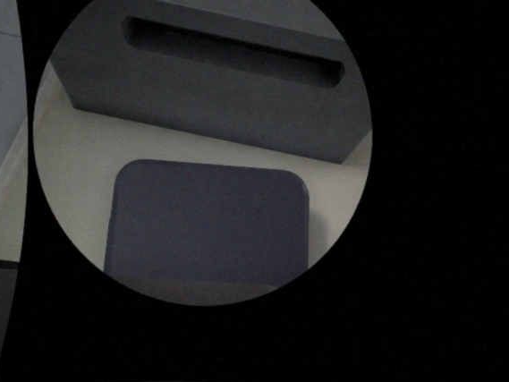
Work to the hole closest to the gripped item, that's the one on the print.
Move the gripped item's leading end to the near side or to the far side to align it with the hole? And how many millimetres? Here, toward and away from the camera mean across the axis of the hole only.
Near side, 25 mm
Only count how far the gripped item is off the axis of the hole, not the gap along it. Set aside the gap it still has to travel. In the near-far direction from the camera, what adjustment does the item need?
Move it nearer the camera.
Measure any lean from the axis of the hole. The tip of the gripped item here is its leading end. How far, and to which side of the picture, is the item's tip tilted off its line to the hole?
8° to the left
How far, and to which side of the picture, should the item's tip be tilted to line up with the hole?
8° to the right
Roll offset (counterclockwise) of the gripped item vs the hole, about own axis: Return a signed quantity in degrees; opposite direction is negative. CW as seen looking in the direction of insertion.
0
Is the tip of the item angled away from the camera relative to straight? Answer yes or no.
no
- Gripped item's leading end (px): (214, 165)
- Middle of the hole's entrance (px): (233, 54)
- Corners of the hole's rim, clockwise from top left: (118, 13), (350, 63), (334, 90), (125, 46)
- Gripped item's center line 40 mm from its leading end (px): (207, 275)
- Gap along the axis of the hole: 29 mm
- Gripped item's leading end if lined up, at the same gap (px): (216, 128)
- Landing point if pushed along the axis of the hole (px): (228, 101)
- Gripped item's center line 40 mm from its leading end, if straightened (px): (191, 271)
